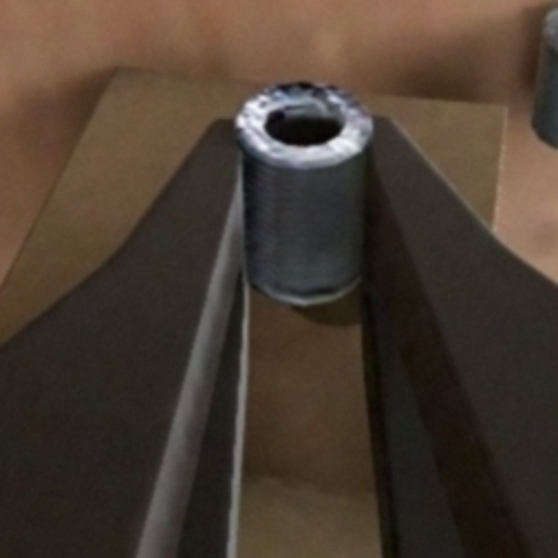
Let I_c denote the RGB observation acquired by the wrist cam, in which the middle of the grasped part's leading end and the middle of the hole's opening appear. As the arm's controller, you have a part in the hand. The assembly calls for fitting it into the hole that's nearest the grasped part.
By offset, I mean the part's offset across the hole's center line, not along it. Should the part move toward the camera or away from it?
away
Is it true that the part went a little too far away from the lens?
No
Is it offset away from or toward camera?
Toward
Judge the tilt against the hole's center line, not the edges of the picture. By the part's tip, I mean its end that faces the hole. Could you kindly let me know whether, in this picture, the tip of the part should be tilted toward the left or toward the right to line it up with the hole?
The tip should be tilted toward the right.
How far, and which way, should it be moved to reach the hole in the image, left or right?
4.0 mm right
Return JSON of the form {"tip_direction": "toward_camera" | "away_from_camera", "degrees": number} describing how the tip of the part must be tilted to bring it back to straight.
{"tip_direction": "away_from_camera", "degrees": 4.3}
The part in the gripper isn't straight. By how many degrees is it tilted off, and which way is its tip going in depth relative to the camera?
4.3°, tip toward the camera
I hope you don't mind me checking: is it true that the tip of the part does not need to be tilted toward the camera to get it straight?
Yes
